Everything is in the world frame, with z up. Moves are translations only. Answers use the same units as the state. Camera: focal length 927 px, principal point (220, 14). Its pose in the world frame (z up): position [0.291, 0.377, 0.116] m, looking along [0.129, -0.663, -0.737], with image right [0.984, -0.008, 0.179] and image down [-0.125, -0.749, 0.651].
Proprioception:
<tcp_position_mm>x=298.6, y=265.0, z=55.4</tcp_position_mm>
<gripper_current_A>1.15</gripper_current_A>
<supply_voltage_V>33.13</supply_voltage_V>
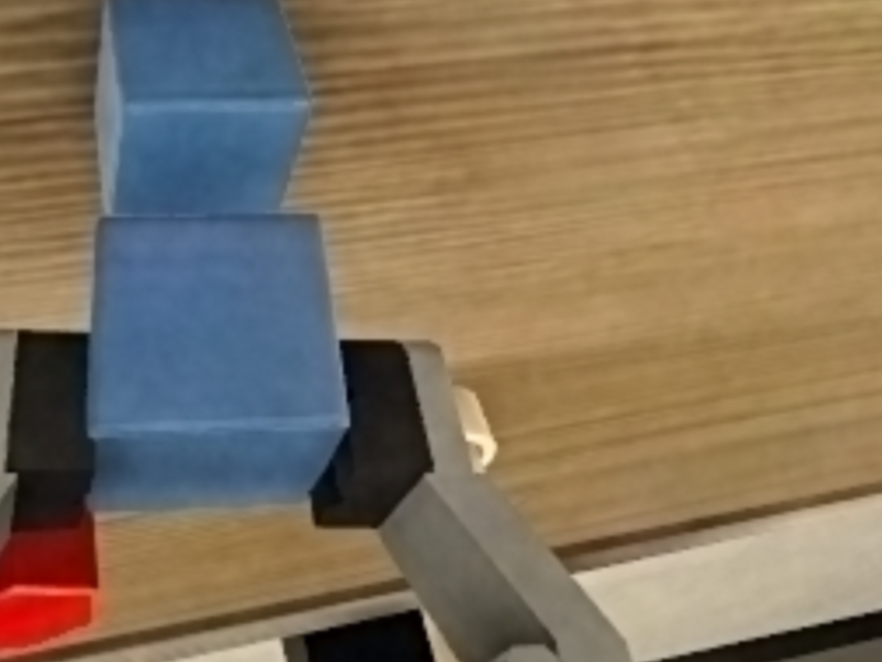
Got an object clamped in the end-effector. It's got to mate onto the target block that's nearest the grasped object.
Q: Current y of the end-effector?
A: 265.0
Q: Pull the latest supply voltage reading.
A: 33.13 V
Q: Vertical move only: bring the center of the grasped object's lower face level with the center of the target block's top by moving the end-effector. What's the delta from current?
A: x=0.0, y=0.0, z=-15.2
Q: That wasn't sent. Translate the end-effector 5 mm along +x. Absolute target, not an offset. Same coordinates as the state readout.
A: x=303.6, y=265.0, z=55.4
